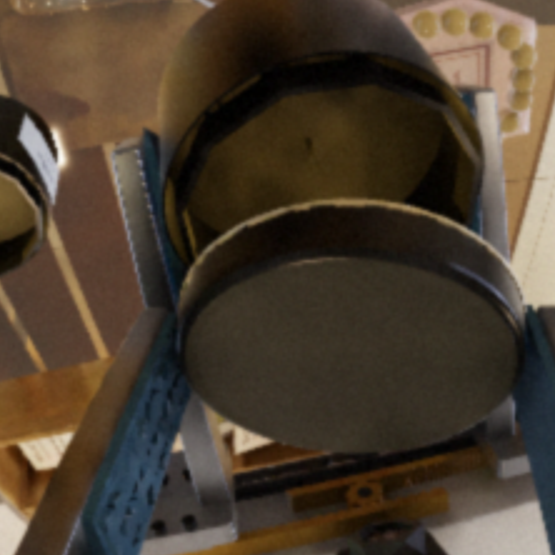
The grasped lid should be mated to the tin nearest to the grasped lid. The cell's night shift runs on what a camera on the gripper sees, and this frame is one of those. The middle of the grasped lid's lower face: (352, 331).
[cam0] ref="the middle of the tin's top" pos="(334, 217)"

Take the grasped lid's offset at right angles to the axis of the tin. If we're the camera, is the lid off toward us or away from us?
away from us
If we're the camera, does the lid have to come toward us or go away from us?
toward us
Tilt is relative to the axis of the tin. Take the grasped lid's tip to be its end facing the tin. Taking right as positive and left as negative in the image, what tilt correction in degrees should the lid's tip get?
-14.8°
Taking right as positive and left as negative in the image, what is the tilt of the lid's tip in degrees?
14.8°
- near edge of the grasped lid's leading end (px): (308, 200)
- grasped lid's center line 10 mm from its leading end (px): (351, 374)
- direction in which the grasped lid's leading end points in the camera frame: [0.03, -0.81, 0.58]
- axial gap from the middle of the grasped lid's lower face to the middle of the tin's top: 13.9 mm
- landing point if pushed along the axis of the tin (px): (335, 280)
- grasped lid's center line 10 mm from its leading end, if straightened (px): (365, 372)
